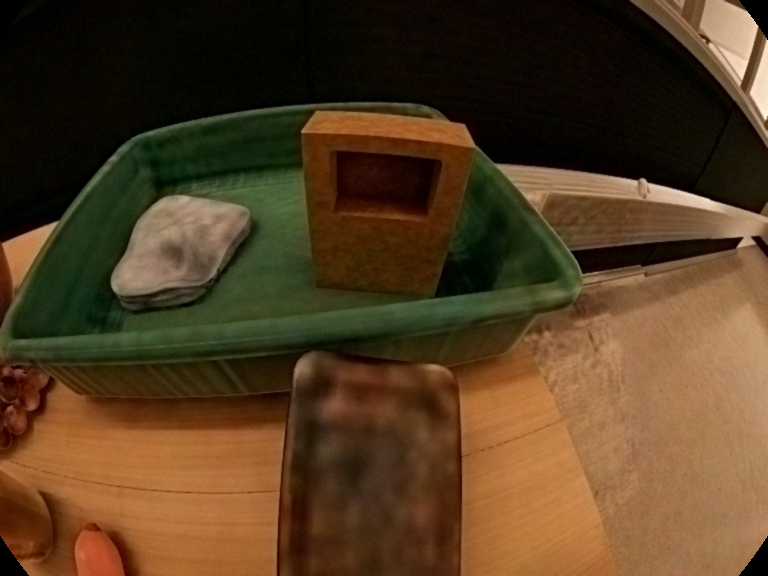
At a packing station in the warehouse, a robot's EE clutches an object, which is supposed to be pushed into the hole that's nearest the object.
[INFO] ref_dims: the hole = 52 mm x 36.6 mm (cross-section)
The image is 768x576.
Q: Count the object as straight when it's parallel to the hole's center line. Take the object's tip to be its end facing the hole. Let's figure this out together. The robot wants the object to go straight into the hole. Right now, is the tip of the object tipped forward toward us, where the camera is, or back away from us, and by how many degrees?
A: Forward toward us, 7 degrees.
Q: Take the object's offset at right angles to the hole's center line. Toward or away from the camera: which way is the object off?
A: Away from the camera
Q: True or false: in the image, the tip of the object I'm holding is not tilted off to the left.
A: False
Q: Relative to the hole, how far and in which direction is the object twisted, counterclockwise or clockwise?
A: It's twisted 12° clockwise.
